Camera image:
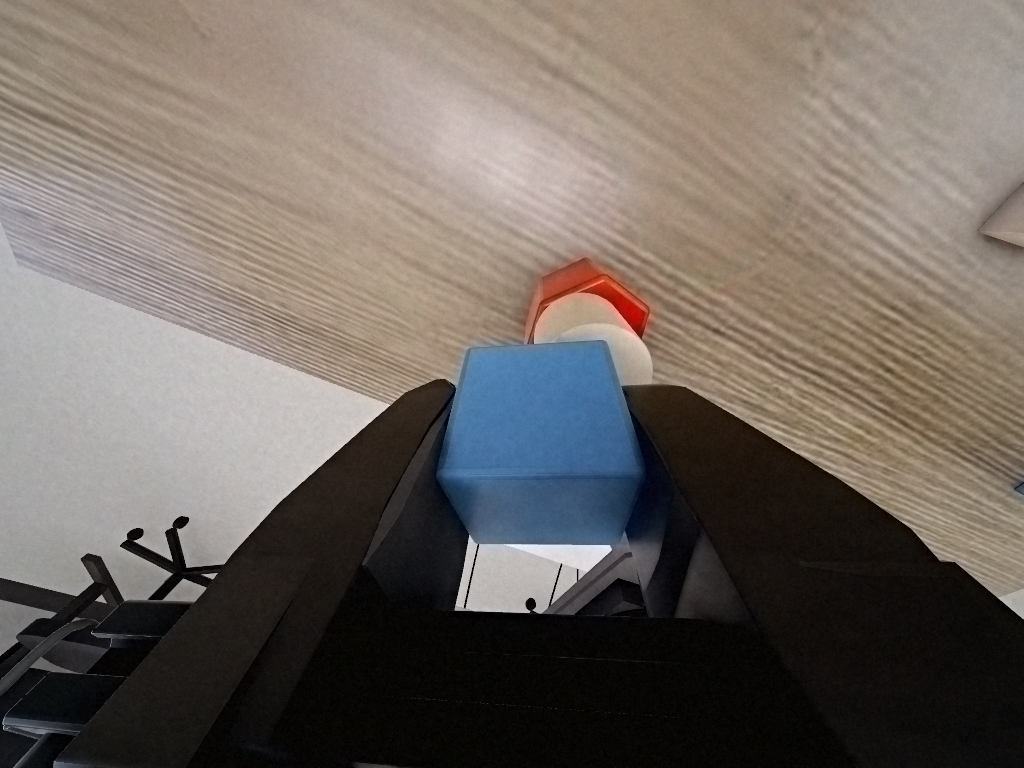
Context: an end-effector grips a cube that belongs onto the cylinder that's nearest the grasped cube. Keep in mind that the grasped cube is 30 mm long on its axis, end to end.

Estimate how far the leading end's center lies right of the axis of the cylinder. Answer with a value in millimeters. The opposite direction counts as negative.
-13

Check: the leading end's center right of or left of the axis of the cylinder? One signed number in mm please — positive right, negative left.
-13

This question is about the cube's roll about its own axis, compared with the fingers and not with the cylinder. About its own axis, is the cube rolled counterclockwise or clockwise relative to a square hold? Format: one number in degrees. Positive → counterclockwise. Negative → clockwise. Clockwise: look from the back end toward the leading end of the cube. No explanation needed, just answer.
-1

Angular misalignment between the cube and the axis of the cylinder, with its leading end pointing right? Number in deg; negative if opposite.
2

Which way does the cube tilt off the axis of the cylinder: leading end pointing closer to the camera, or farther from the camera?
Closer

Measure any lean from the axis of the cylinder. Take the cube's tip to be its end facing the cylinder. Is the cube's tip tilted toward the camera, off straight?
Yes.

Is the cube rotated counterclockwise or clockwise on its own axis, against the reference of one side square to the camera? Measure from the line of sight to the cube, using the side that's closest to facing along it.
Counterclockwise

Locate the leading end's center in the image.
(538, 389)

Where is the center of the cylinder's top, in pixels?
(592, 380)

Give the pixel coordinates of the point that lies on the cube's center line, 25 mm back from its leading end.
(541, 490)

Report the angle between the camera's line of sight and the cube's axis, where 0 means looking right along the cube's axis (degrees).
46°

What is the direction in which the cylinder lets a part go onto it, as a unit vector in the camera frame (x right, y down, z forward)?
[0.07, -0.50, 0.86]

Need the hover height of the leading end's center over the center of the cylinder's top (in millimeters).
4 mm

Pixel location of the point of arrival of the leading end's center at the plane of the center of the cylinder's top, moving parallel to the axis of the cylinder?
(538, 380)
